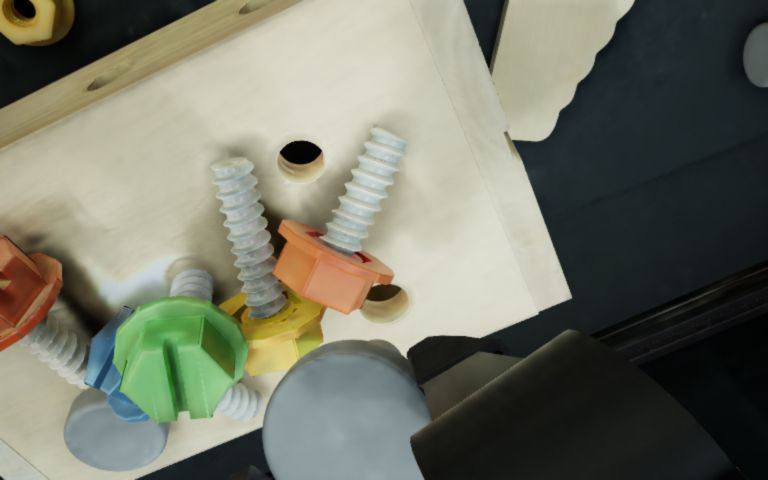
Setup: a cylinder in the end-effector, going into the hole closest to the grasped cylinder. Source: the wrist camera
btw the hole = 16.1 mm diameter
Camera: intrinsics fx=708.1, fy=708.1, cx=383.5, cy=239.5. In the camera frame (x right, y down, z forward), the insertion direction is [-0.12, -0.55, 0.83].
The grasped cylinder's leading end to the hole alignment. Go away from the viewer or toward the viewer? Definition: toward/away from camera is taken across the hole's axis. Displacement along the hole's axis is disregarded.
away

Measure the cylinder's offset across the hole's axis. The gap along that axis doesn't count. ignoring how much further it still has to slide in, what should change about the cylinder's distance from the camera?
make it farther

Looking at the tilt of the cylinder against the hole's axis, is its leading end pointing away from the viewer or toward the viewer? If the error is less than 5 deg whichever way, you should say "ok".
away

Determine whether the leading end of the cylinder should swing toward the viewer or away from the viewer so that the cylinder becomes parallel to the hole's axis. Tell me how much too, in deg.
31 deg toward

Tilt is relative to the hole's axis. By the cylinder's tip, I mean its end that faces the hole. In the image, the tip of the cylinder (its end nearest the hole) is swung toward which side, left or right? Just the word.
right

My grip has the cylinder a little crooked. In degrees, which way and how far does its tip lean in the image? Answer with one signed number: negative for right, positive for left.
-7°

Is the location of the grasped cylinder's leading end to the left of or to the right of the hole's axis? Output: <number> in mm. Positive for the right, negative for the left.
-4.9
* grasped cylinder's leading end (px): (377, 365)
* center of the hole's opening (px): (383, 304)
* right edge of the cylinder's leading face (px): (404, 361)
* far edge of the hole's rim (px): (387, 323)
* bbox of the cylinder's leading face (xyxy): [350, 338, 404, 392]
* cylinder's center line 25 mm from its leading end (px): (366, 392)
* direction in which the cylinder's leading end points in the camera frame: [0.09, -0.07, 0.99]
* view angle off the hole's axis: 39 deg

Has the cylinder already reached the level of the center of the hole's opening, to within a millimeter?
no
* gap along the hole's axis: 42.1 mm
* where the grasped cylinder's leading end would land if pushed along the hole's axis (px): (361, 270)
